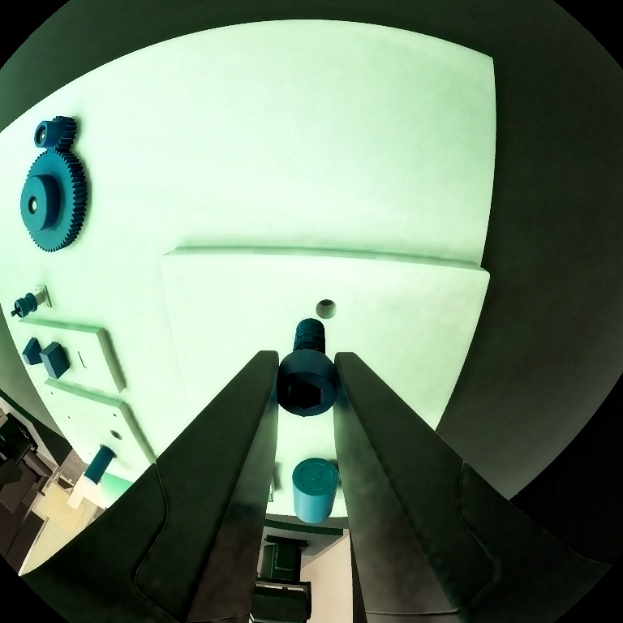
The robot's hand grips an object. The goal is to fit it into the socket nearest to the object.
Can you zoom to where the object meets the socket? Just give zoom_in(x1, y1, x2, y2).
zoom_in(190, 210, 380, 400)
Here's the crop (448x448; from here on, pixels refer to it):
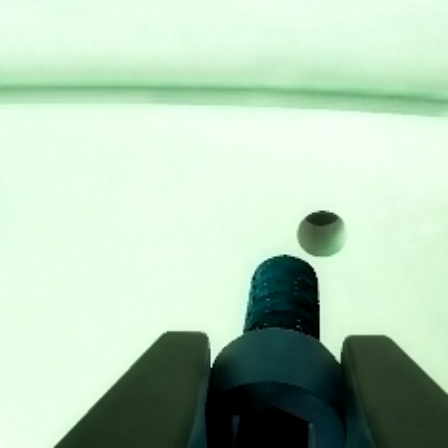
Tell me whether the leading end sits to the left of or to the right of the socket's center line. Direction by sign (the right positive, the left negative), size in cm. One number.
-0.55
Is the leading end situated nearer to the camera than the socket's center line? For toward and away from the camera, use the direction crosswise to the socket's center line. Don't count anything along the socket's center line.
Yes
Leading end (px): (285, 282)
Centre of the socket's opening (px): (322, 234)
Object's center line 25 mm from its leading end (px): (272, 416)
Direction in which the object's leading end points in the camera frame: [0.04, -0.43, 0.90]
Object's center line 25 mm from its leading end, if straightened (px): (276, 415)
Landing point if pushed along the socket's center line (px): (291, 184)
